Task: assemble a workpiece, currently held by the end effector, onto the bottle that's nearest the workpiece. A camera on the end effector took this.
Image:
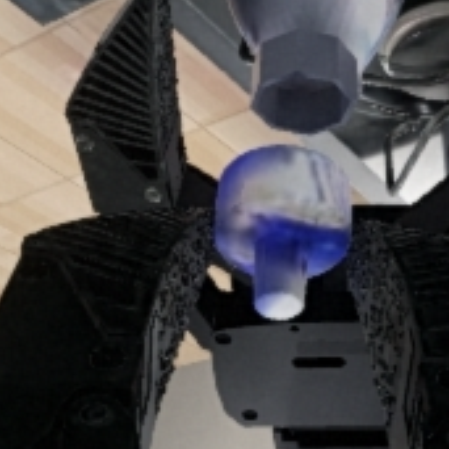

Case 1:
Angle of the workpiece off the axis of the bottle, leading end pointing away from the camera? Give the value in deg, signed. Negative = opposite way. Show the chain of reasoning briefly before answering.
If it were straight, the workpiece would be seen about 59° from end-on
It's seen about 50° from end-on
Its tail end leans 59 - 50 = 9° closer to the camera, so its leading end points farther from the camera
Answer: 9
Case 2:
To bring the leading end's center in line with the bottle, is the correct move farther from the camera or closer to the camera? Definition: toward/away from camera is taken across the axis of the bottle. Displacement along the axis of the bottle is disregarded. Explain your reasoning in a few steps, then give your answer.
Leading end at [284, 187], bottle at [303, 105]
Gap along the axis ≈ 15.0 mm
Pushed straight on, it lands at [286, 133]
Its miss has a component of 28.6 px farther from the camera
Scale that way ≈ 2.48 px/mm
Offset = 28.6 / 2.48 = 11.5 mm
Answer: closer
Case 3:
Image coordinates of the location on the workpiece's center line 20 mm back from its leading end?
[280, 261]
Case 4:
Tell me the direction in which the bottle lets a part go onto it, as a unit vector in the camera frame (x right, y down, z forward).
[0.02, -0.78, 0.63]
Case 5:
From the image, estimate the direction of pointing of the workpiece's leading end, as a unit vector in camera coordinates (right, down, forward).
[0.02, -0.66, 0.75]
